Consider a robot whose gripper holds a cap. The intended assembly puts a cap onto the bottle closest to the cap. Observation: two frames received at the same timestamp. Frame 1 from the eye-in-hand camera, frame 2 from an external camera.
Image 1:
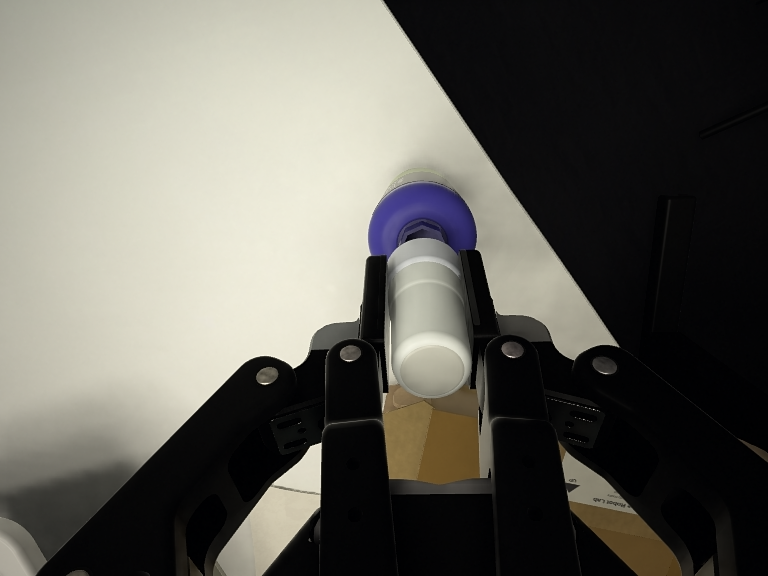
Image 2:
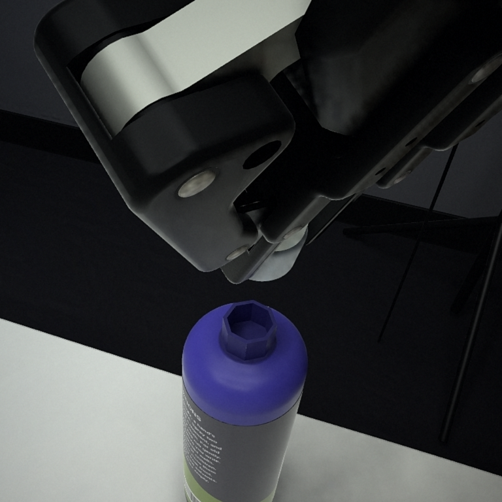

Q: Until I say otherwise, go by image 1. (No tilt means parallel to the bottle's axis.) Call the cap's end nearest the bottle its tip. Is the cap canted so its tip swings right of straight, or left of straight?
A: Left
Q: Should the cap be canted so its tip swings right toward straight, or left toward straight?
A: Right
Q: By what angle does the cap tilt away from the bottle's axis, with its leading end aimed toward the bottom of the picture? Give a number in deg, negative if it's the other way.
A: -12
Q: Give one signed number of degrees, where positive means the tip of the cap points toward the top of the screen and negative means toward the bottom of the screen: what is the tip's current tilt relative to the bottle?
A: 12
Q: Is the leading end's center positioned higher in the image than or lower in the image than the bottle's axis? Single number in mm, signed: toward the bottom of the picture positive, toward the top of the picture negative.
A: -0.8
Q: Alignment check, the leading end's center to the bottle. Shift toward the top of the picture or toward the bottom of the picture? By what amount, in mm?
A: 0.8 mm down
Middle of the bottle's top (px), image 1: [422, 249]
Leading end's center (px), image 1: [423, 272]
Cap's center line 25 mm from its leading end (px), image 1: [427, 312]
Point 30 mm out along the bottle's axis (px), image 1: [424, 268]
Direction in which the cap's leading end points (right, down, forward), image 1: [0.03, -0.48, 0.88]
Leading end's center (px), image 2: [257, 248]
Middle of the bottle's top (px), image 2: [250, 321]
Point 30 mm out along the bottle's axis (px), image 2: [257, 266]
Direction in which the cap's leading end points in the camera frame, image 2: [-0.21, 0.56, 0.80]
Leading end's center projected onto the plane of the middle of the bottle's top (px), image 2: [248, 320]
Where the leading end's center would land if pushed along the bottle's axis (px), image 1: [421, 248]
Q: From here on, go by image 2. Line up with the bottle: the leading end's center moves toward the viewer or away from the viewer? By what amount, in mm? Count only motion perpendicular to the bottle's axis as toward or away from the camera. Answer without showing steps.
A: 0.3 mm toward
